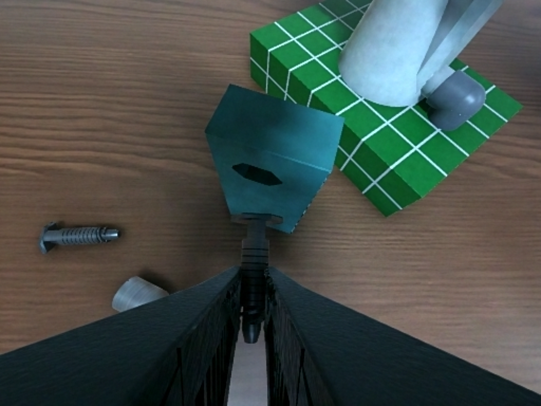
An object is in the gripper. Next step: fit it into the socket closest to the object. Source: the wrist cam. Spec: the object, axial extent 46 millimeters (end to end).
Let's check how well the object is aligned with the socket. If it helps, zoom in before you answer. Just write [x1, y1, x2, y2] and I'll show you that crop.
[110, 110, 400, 400]
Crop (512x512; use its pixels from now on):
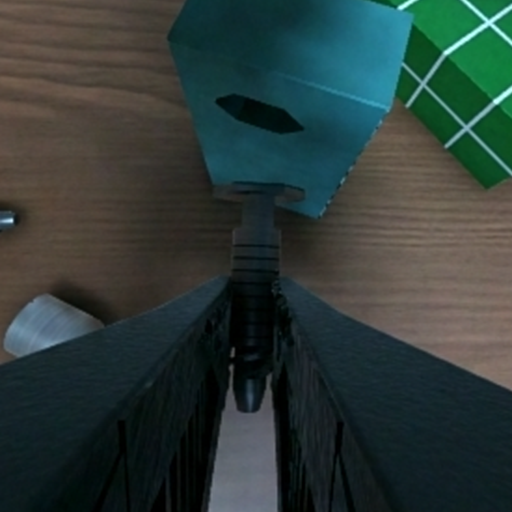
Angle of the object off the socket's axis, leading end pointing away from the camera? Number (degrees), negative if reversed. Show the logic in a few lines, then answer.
If it were straight, the object would be seen about 73° from end-on
It's seen about 78° from end-on
Its back end leans 78 - 73 = 5° farther from the camera, so its leading end points closer to the camera
=> -5
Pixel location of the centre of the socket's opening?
(258,115)
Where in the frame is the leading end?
(259,186)
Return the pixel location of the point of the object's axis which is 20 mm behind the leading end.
(255,275)
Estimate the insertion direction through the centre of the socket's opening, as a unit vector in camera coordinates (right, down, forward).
[0.31, -0.88, 0.36]
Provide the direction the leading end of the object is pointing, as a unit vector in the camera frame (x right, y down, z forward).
[0.03, -0.96, 0.27]
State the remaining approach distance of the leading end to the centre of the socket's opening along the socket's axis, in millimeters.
17.6 mm
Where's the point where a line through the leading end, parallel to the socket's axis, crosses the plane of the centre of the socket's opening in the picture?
(282,123)
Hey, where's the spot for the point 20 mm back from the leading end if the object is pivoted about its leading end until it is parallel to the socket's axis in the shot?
(229,270)
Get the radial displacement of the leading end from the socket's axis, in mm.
6.3
